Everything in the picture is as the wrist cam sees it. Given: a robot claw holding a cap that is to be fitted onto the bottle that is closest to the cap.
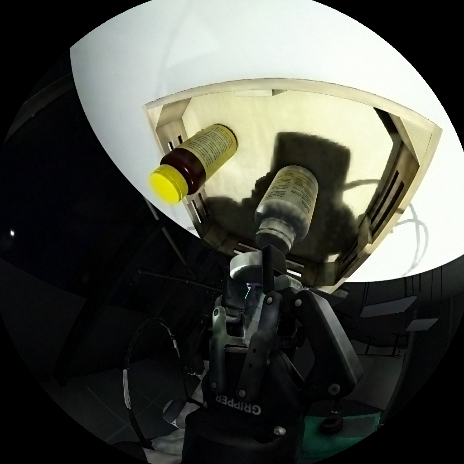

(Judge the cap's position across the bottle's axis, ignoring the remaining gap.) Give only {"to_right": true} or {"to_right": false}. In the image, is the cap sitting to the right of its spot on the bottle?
{"to_right": false}
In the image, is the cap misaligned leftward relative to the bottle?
Yes
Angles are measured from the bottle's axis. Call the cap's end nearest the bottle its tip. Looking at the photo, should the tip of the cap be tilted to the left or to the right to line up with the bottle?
To the right.
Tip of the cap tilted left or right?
Left
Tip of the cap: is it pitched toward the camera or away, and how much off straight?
Away, 5°
